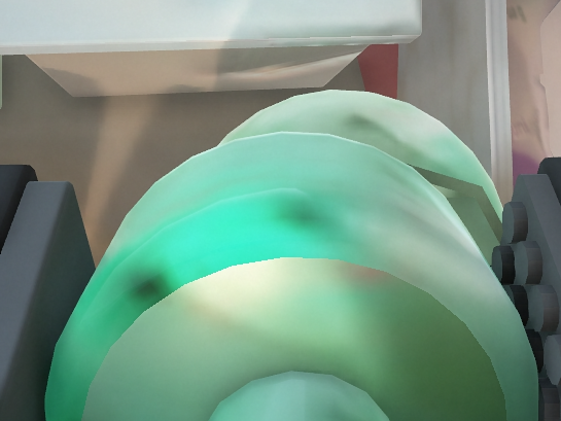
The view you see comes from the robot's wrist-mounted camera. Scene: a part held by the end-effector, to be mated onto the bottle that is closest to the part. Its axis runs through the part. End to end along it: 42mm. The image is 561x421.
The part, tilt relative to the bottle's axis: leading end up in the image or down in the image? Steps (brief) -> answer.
Leading end at (293, 315)
10 mm back along its center line: (295, 380)
If it were straight, that would be at (311, 335)
The difference has a component of 46.9 px down in the image
At about 13.53 px/mm, that's 46.9 / 13.53 = 3.5 mm
Its tail end leans asin(3.5 / 10) = 20° that way, so its leading end points up in the image
Answer: up
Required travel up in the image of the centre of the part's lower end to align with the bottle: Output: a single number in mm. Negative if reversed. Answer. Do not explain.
+0.7
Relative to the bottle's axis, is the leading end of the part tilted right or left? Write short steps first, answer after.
Leading end at (293, 315)
10 mm back along its center line: (295, 380)
If it were straight, that would be at (311, 335)
The difference has a component of 14.7 px left
At about 13.28 px/mm, that's 14.7 / 13.28 = 1.1 mm
Its tail end leans asin(1.1 / 10) = 6° that way, so its leading end points right
Answer: right
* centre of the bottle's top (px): (409, 284)
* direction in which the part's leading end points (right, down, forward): [-0.06, -0.31, 0.95]
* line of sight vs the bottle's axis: 18 deg
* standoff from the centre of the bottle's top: 16.0 mm
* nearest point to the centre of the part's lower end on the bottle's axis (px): (459, 303)
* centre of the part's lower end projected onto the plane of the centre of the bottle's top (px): (274, 293)
